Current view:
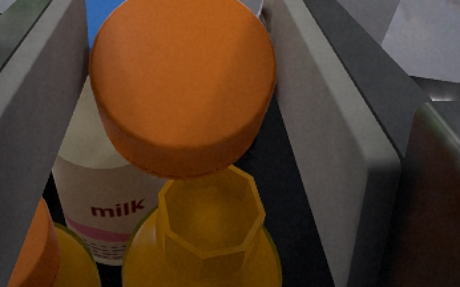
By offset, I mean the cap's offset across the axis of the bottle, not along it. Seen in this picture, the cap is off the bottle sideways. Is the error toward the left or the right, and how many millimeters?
Toward the left, 8.7 mm

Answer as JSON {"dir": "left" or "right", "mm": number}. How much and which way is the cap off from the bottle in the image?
{"dir": "left", "mm": 8.7}

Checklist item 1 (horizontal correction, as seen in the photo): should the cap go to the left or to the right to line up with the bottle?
Right

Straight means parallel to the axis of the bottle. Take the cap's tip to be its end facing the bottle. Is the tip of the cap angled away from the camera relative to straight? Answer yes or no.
yes

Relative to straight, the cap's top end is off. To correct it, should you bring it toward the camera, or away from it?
away

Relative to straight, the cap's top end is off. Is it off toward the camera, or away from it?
toward

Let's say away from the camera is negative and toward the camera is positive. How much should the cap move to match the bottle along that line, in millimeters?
+1.1 mm
